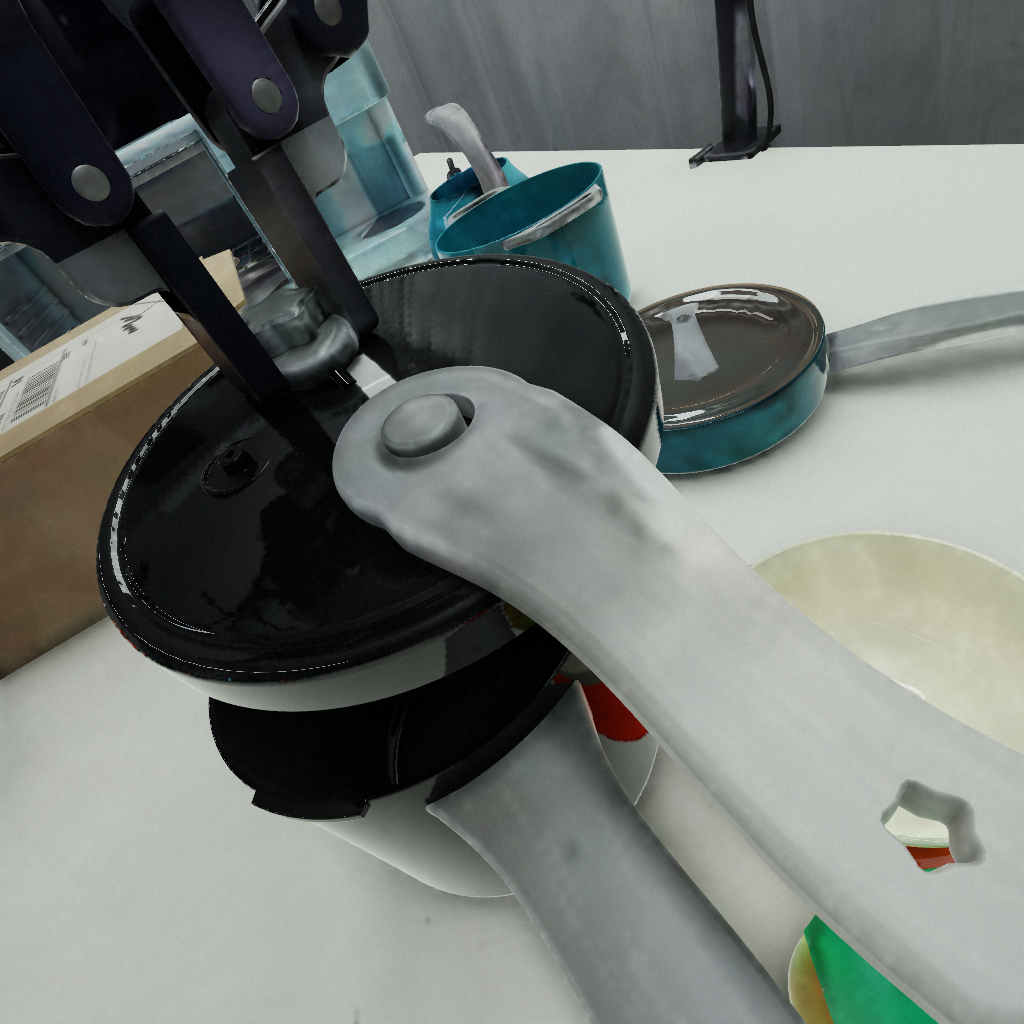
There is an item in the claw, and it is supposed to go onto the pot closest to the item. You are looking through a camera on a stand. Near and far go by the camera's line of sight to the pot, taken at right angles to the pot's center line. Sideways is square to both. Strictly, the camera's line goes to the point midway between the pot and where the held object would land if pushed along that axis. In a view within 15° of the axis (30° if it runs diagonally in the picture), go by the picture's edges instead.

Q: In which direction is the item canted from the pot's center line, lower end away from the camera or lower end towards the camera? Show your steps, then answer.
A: If it were straight, the item would be seen about 63° from end-on
It's seen about 54° from end-on
Its top leans 63 - 54 = 9° towards the camera, so its lower end points away from the camera
Answer: Away
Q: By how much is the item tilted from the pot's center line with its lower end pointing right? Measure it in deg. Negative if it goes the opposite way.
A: -1
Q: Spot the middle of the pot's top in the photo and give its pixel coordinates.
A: (396, 583)
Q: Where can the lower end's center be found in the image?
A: (385, 447)
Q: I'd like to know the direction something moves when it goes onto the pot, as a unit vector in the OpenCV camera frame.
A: [0.37, 0.69, 0.62]
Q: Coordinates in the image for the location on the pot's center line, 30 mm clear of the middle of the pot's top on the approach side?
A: (333, 504)
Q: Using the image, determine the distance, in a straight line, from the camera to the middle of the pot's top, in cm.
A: 16.4 cm
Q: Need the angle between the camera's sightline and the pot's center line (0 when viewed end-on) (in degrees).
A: 52°
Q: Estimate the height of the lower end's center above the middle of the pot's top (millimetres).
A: 36.7 mm
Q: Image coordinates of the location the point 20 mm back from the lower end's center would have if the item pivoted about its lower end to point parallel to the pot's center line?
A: (336, 374)
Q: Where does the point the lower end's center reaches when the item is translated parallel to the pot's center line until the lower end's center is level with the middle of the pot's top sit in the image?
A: (455, 552)
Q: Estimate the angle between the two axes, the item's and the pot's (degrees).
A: 9°
